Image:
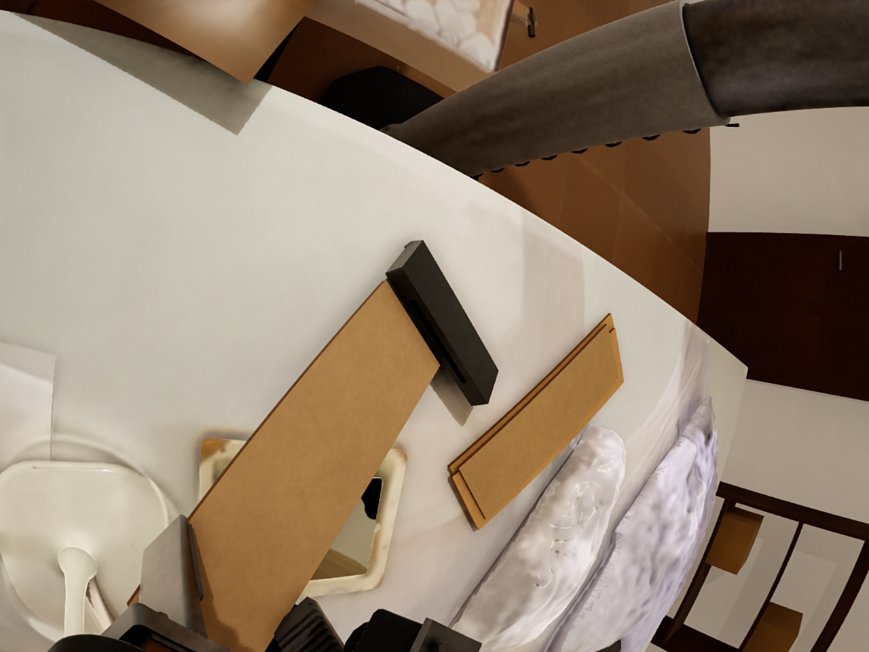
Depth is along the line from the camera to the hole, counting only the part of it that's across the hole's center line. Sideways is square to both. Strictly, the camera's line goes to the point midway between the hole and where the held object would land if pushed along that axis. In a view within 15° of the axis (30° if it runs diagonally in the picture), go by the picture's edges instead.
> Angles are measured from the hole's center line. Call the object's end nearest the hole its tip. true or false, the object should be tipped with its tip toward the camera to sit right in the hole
false
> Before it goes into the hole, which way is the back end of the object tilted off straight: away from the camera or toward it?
The back end is tilted 5° away from the camera.
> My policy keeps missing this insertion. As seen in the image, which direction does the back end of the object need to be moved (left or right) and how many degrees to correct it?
Right, 4 degrees
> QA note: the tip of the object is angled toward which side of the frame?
Right
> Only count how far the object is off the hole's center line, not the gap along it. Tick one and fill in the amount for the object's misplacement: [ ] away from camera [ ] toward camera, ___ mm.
Toward camera, 3.7 mm
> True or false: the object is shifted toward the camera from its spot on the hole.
True
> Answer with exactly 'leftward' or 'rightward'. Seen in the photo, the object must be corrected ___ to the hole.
rightward
